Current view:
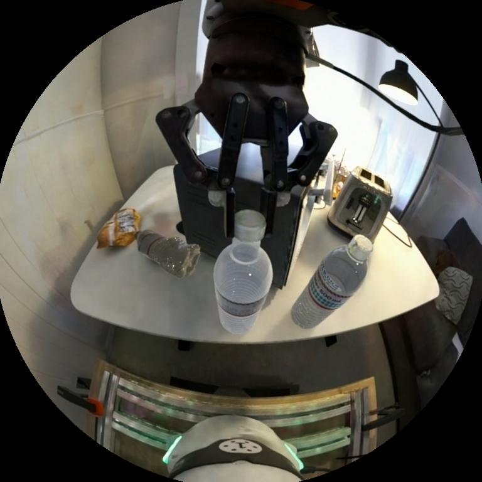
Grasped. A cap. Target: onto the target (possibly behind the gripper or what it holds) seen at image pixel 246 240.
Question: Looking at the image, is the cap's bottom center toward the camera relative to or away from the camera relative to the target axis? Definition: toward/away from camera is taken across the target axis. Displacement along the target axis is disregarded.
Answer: away
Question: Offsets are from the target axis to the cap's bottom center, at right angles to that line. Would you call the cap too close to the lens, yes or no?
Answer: No
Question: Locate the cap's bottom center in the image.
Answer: (248, 231)
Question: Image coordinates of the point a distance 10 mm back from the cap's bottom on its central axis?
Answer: (249, 222)
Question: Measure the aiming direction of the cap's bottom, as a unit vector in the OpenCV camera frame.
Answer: [-0.06, 0.72, 0.69]
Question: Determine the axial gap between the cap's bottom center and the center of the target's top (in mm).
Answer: 6.7 mm
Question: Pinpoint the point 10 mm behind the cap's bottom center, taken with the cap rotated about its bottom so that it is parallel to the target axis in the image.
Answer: (249, 222)
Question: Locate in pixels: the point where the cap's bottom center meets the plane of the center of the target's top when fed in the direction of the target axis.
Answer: (247, 237)
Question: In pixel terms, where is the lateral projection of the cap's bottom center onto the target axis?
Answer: (247, 234)
